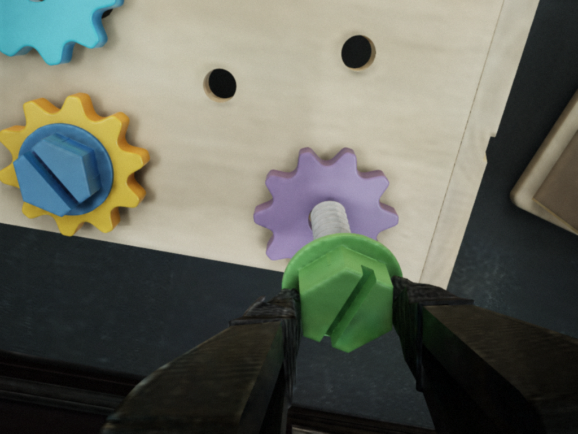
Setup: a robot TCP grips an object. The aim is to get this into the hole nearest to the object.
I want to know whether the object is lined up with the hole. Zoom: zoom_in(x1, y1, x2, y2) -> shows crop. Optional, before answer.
zoom_in(270, 180, 420, 330)
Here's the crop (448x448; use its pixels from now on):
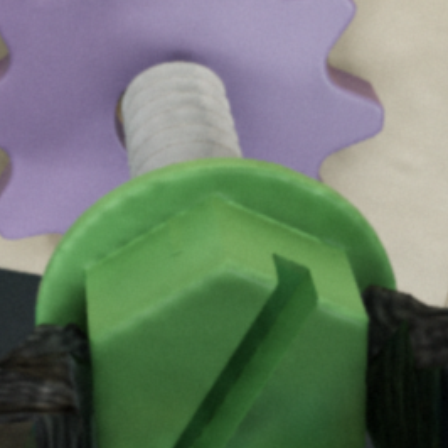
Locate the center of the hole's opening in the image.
(167, 119)
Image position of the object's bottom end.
(178, 97)
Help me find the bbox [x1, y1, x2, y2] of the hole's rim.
[115, 69, 220, 168]
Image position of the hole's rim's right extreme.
(220, 111)
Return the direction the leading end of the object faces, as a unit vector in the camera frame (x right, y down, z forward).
[-0.02, -0.45, 0.89]
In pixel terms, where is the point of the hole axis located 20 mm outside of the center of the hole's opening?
(175, 181)
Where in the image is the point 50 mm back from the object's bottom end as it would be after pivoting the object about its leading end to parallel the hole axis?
(207, 282)
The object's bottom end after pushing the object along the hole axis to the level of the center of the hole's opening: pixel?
(176, 86)
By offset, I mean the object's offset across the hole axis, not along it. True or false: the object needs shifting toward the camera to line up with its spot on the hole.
False
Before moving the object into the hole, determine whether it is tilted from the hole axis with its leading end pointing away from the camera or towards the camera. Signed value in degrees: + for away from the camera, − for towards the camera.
-7
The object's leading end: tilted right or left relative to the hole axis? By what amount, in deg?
Left, 1°
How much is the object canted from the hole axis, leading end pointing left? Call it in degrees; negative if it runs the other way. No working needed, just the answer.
1
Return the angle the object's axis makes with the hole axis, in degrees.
7°
